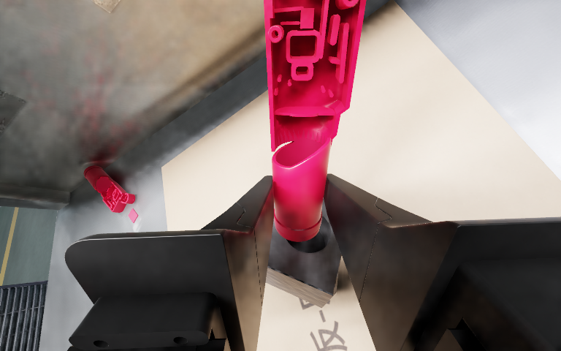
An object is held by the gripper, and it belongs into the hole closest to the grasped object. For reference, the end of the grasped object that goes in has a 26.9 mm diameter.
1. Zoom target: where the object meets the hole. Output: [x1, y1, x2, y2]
[210, 40, 450, 280]
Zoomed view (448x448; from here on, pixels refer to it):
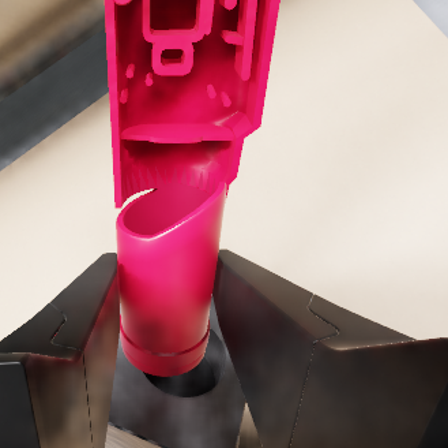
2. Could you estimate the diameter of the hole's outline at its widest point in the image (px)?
90 px
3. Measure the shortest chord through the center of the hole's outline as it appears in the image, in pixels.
79 px
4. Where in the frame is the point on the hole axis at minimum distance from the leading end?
[184, 344]
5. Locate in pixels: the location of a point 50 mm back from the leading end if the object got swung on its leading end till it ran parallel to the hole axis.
[184, 229]
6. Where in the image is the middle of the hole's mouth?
[181, 353]
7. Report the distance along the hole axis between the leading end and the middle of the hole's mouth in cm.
0.61 cm
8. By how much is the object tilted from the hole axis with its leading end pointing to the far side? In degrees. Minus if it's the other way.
-11
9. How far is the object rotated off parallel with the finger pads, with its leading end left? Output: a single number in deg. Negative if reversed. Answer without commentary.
0
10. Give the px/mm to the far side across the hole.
2.8
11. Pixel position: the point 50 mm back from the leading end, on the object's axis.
[169, 200]
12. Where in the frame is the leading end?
[163, 342]
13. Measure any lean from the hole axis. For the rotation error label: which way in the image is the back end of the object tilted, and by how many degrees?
Left, 6°
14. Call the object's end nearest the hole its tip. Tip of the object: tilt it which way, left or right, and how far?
6° to the left
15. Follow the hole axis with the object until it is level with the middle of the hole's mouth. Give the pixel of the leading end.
[161, 352]
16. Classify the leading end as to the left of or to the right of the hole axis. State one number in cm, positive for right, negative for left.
-0.64
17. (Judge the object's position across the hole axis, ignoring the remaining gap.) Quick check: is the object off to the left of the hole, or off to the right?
It's off to the left.
